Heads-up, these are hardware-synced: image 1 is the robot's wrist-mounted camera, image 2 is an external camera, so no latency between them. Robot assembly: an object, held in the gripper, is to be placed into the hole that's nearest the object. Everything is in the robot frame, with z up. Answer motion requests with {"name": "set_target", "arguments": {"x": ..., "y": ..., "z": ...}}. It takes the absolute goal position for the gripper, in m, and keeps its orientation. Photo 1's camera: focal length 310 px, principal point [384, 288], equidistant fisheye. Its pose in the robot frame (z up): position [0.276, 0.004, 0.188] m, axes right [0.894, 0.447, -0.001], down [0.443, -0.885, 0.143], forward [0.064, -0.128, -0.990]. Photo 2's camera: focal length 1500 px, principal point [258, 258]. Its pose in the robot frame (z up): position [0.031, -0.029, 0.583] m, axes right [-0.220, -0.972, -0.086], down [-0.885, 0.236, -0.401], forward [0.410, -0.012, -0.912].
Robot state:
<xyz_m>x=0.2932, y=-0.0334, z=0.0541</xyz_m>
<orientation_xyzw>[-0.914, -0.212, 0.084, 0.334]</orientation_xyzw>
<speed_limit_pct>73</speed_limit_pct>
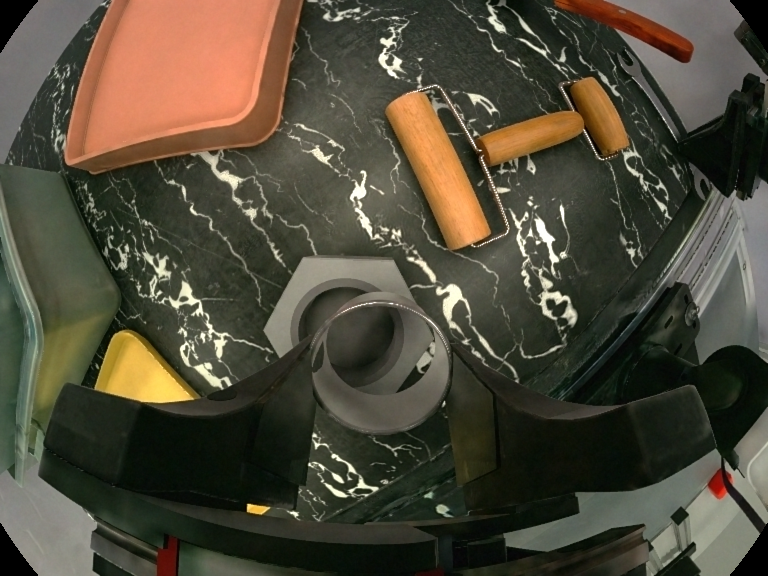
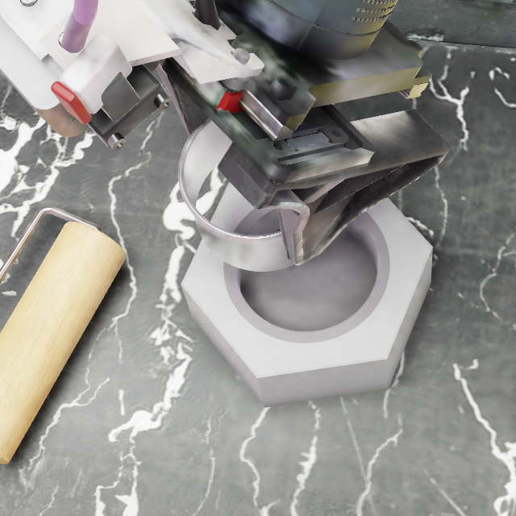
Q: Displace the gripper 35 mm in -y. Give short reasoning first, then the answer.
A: Now at x=0.2932, y=-0.0334, z=0.0541
Move by x=0.0000, y=-0.0350, z=0.0000
x: 0.2932 + 0.0000 = 0.2932
y: -0.0334 - 0.0350 = -0.0684
z: 0.0541 + 0.0000 = 0.0541
Final answer: {"name": "set_target", "arguments": {"x": 0.2932, "y": -0.0684, "z": 0.0541}}

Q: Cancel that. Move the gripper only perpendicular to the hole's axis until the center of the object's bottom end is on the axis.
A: {"name": "set_target", "arguments": {"x": 0.2755, "y": -0.0450, "z": 0.0541}}
